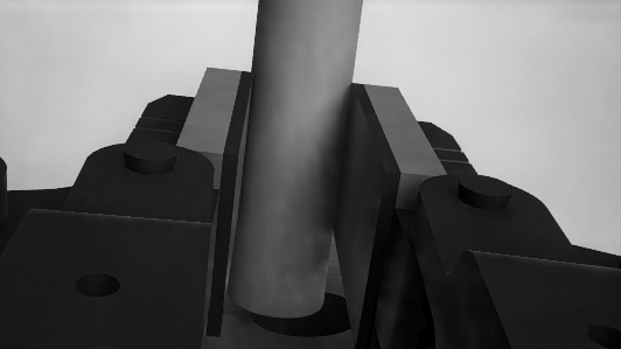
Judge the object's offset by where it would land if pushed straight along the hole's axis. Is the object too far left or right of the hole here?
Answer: left
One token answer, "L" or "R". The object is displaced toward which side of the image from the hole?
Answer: L
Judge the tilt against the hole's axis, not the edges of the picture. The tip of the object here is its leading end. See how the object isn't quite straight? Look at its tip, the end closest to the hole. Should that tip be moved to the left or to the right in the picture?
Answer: Right
